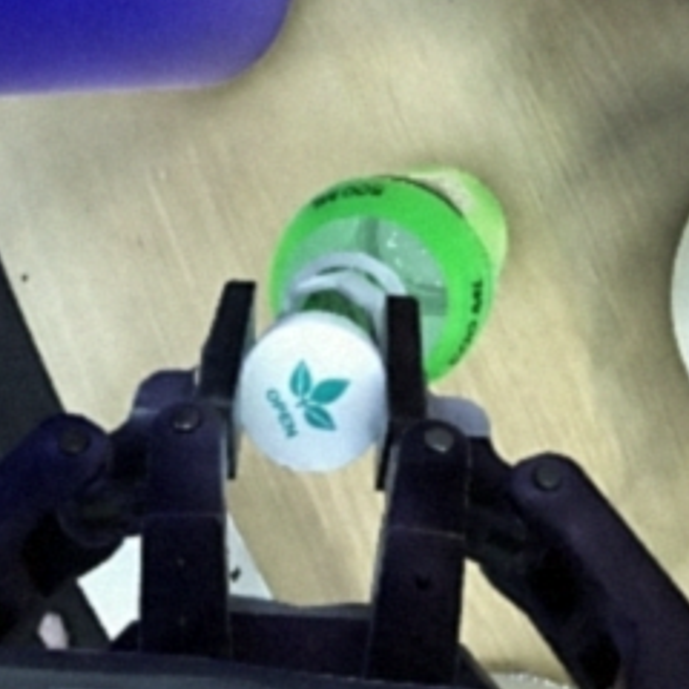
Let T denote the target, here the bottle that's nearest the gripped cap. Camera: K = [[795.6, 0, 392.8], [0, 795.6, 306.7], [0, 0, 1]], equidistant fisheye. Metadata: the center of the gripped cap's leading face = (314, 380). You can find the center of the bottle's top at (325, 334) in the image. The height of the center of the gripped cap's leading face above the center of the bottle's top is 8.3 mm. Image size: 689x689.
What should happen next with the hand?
Tilt the gripped cap's tail end 15 deg left and 7 deg down in the image, pivoting on its leading end. Shift the gripped cap 8.1 mm up in the image. Then push it straight on.

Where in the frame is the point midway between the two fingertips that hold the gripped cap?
(318, 321)

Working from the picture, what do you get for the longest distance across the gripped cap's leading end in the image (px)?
138 px

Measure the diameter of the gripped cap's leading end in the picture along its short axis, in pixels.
135 px

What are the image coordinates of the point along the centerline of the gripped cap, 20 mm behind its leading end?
(313, 397)

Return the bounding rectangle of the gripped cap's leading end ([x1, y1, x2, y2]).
[246, 311, 383, 446]

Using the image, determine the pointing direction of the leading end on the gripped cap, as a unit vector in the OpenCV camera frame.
[-0.08, -0.08, 0.99]

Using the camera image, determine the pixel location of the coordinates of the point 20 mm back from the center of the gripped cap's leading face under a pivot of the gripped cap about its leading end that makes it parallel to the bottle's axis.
(287, 409)

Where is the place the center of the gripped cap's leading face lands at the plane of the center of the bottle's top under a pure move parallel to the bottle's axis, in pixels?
(324, 369)
